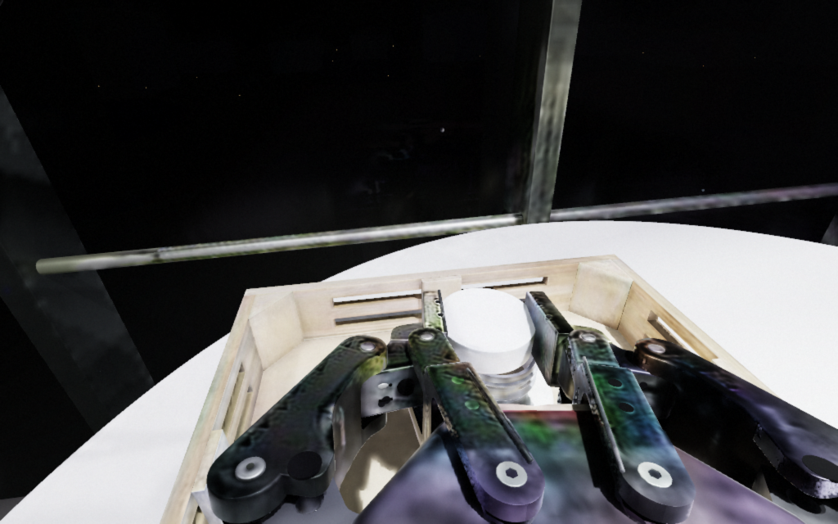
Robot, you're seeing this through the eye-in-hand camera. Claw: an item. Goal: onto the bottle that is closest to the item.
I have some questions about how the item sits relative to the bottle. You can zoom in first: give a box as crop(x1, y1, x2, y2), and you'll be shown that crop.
crop(360, 270, 570, 480)
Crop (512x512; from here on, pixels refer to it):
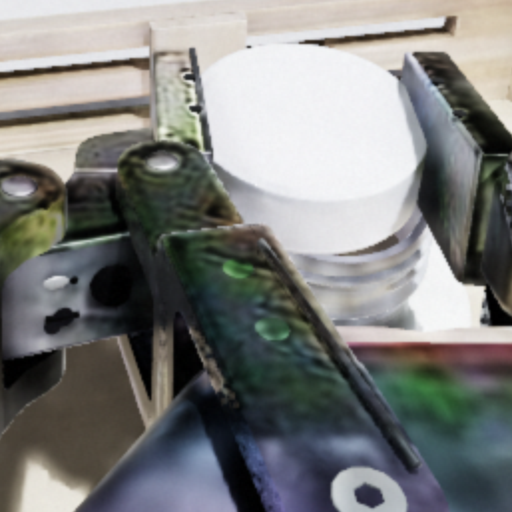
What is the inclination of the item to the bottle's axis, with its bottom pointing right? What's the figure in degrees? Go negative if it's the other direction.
-2
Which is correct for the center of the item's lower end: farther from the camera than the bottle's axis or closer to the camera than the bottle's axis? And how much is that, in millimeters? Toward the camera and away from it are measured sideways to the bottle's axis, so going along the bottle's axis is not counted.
Closer, 8 mm
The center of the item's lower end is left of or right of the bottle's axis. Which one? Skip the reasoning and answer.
Left
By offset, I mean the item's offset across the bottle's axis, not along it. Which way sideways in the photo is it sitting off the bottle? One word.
left
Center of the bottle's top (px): [333, 188]
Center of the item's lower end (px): [299, 165]
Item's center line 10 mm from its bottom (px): [305, 120]
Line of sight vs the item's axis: 48°
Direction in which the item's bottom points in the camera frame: [-0.02, 0.85, 0.53]
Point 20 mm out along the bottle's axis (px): [343, 101]
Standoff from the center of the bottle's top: 11 mm
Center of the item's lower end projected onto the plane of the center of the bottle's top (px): [294, 212]
